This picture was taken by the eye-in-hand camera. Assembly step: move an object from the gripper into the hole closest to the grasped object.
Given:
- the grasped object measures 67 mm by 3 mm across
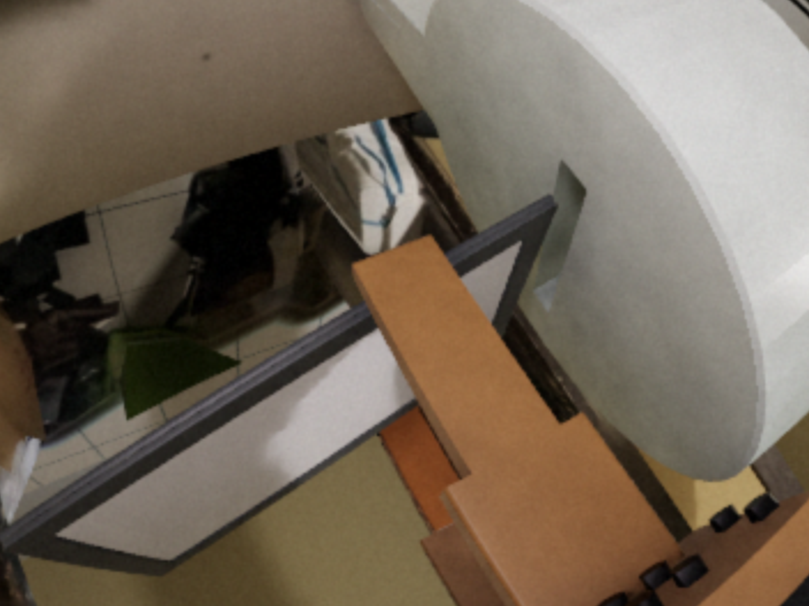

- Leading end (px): (518, 287)
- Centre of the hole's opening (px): (553, 253)
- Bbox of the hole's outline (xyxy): [533, 157, 587, 313]
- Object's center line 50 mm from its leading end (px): (340, 404)
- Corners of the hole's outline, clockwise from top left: (560, 157), (587, 190), (548, 313), (533, 291)
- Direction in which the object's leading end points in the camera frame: [0.74, -0.48, 0.48]
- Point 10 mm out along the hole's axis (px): (518, 274)
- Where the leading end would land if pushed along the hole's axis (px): (557, 264)

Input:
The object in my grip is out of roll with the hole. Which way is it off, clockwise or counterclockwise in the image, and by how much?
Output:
Counterclockwise, by 3°.

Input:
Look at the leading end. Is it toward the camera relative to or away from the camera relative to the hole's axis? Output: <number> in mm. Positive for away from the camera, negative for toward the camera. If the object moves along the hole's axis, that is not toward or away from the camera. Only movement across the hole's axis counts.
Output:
1.5

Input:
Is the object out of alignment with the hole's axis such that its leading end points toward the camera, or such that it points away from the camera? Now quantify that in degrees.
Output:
Away, 16 degrees
